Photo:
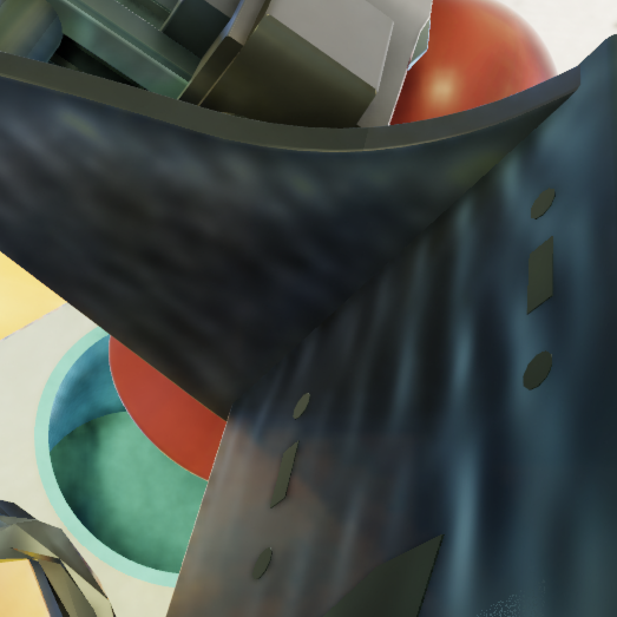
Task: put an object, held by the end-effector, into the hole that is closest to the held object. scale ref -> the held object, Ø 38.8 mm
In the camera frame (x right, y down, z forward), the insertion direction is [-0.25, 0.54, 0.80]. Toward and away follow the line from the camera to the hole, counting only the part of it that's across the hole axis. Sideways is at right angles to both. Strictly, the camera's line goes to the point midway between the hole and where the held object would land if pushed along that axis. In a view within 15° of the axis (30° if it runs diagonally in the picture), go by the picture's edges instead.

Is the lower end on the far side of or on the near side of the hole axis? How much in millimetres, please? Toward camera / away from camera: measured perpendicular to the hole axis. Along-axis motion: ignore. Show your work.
Lower end at (222, 386), hole at (185, 437)
Gap along the axis ≈ 10.0 mm
Pushed straight in, it lands at (207, 412)
Its miss has a component of 32.4 px to the far side
Scale that way ≈ 5.68 px/mm
Offset = 32.4 / 5.68 = 5.7 mm
=> 5.7 mm to the far side

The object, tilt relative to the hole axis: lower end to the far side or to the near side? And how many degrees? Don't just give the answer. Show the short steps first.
If it were straight, the object would be seen about 29° from end-on
It's seen about 49° from end-on
Its tail end leans 49 - 29 = 20° to the far side, so its lower end points to the near side
=> 20° to the near side

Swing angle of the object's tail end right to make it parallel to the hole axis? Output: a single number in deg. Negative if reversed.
-7

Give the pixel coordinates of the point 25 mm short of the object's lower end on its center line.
(304, 280)

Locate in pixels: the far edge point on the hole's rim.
(240, 336)

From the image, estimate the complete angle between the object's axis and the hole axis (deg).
21
